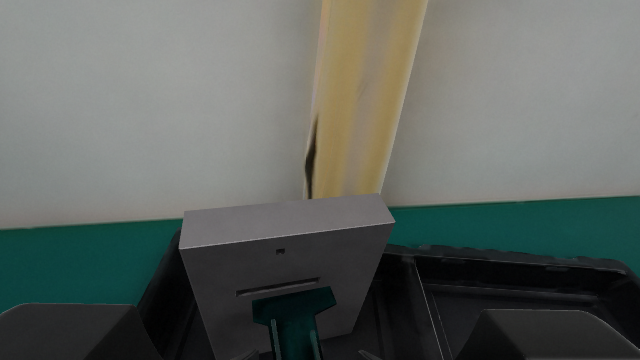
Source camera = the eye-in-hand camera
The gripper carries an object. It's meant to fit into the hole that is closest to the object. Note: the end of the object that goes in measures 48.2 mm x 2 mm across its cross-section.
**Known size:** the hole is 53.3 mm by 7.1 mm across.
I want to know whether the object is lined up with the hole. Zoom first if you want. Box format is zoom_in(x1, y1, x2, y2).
zoom_in(160, 170, 350, 360)
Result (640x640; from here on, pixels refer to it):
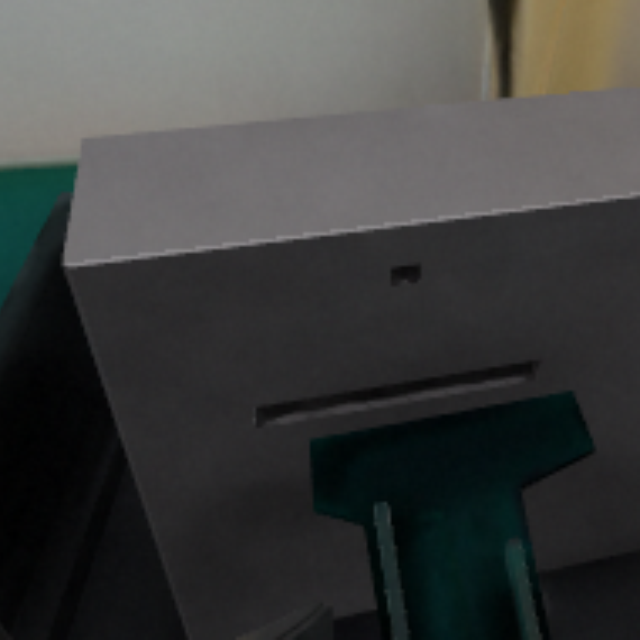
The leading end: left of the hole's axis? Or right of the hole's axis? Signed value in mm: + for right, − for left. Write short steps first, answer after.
Leading end at (444, 413), hole at (402, 393)
Gap along the axis ≈ 8.5 mm
Pushed straight in, it lands at (436, 371)
Its miss has a component of 37.1 px right
Scale that way ≈ 5.46 px/mm
Offset = 37.1 / 5.46 = 6.8 mm
Final answer: 6.8
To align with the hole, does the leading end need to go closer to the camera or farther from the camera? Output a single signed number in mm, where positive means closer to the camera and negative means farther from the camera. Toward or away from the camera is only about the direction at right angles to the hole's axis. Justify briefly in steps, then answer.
Leading end at (444, 413), hole at (402, 393)
Gap along the axis ≈ 8.5 mm
Pushed straight in, it lands at (436, 371)
Its miss has a component of 13.5 px closer to the camera
Scale that way ≈ 2.85 px/mm
Offset = 13.5 / 2.85 = 4.7 mm
Final answer: -4.7
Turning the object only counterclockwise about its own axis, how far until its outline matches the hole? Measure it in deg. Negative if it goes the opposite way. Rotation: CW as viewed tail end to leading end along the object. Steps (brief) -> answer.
Across its leading end, its midline runs from (309, 442) to (570, 386)
Matched to the hole, that would run from (309, 438) to (569, 390)
So it's rolled about 3° counterclockwise
Final answer: -3
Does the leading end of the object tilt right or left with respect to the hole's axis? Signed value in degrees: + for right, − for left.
0
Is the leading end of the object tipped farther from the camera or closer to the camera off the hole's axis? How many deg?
1 degree closer
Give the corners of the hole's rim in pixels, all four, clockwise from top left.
(253, 407), (541, 359), (537, 379), (256, 428)
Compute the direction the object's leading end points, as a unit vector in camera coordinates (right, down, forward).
[-0.25, -0.64, 0.73]
